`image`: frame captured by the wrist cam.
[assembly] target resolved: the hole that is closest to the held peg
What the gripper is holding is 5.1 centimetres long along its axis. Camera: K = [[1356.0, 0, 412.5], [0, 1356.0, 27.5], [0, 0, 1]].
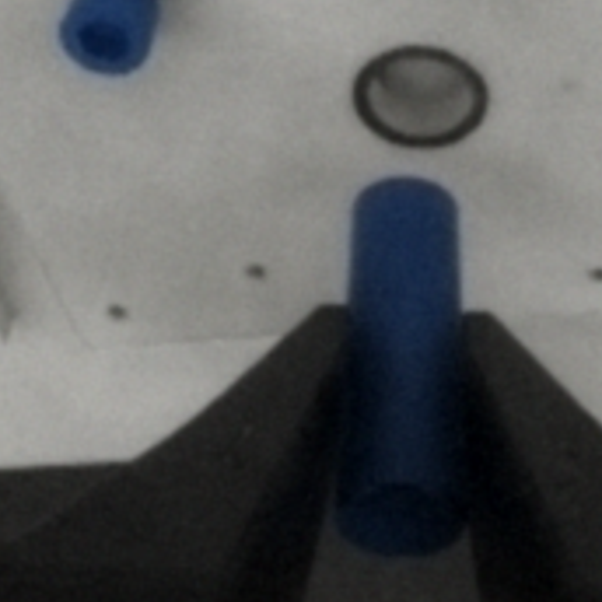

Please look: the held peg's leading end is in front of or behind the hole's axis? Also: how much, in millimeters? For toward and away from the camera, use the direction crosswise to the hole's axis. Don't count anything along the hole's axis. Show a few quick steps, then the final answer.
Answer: Leading end at (405, 211), hole at (420, 98)
Gap along the axis ≈ 22.1 mm
Pushed straight in, it lands at (415, 113)
Its miss has a component of 15.0 px away from the viewer
Scale that way ≈ 4.67 px/mm
Offset = 15.0 / 4.67 = 3.2 mm
So: Behind, 3.2 mm
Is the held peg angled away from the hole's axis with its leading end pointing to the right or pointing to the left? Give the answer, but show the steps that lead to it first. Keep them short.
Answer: Leading end at (405, 211)
50 mm back along its center line: (397, 517)
If it were straight, that would be at (374, 513)
The difference has a component of 22.6 px to the right
At about 8.35 px/mm, that's 22.6 / 8.35 = 2.7 mm
Its back end leans asin(2.7 / 50) = 3° that way, so its leading end points to the left
So: Left
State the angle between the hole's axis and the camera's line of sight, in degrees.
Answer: 41°
